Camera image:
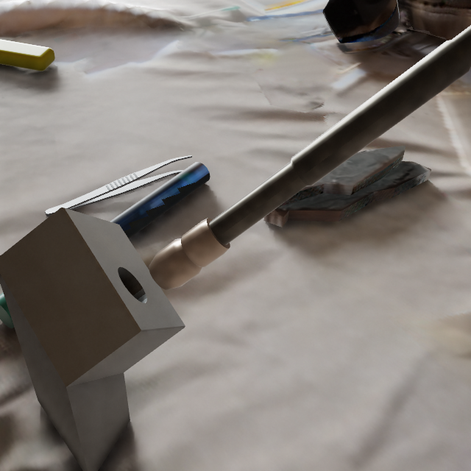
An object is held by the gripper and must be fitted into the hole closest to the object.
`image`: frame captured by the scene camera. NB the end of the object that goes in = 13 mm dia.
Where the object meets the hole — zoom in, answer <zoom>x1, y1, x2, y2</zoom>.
<zoom>80, 130, 290, 340</zoom>
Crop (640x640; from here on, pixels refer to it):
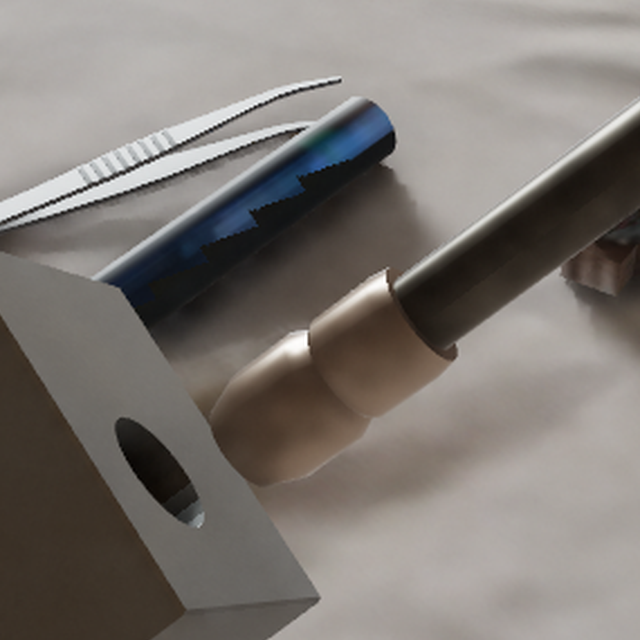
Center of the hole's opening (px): (160, 471)
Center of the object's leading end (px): (234, 452)
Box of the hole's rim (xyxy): [115, 417, 203, 526]
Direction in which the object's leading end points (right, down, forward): [-0.78, 0.57, 0.27]
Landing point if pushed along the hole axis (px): (188, 487)
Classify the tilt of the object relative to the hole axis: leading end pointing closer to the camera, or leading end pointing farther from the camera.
Farther
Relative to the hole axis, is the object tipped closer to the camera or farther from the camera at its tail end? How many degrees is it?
Closer, 8°
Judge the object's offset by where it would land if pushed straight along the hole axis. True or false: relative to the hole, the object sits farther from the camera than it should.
True
